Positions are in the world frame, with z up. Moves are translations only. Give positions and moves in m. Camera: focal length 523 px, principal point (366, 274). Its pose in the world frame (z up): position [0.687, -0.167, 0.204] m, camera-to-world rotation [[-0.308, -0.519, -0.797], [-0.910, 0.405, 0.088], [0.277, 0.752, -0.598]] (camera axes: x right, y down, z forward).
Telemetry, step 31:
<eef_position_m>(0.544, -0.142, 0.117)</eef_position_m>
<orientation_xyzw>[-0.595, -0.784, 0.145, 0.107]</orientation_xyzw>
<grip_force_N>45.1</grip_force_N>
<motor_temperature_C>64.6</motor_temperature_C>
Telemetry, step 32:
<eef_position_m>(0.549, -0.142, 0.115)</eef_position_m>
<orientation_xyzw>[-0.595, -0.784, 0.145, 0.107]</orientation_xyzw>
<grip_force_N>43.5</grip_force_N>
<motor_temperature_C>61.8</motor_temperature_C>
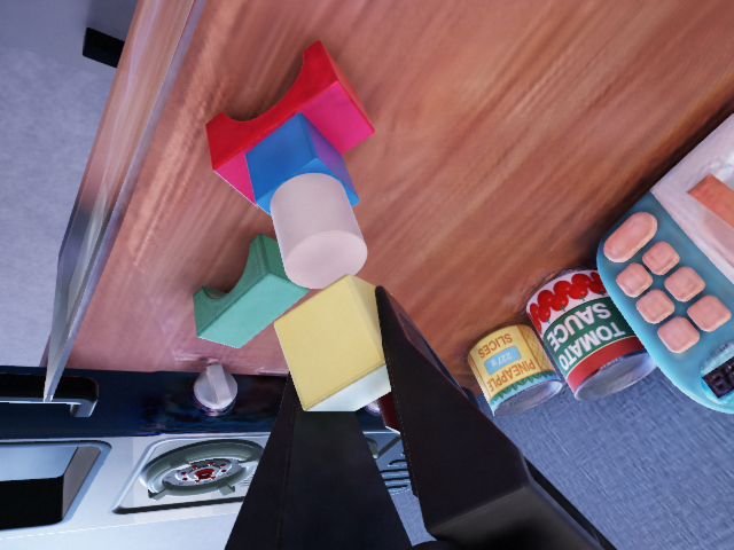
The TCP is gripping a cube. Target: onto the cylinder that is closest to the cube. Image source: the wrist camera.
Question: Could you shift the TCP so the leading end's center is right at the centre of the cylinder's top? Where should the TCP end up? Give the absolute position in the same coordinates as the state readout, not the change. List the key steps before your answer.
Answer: Now at (0.549, -0.142, 0.115)
Move by (-0.002, -0.001, -0.020)
x: 0.549 - 0.002 = 0.547
y: -0.142 - 0.001 = -0.143
z: 0.115 - 0.020 = 0.095
Final answer: (0.547, -0.143, 0.095)

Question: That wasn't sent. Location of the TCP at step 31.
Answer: (0.544, -0.142, 0.117)
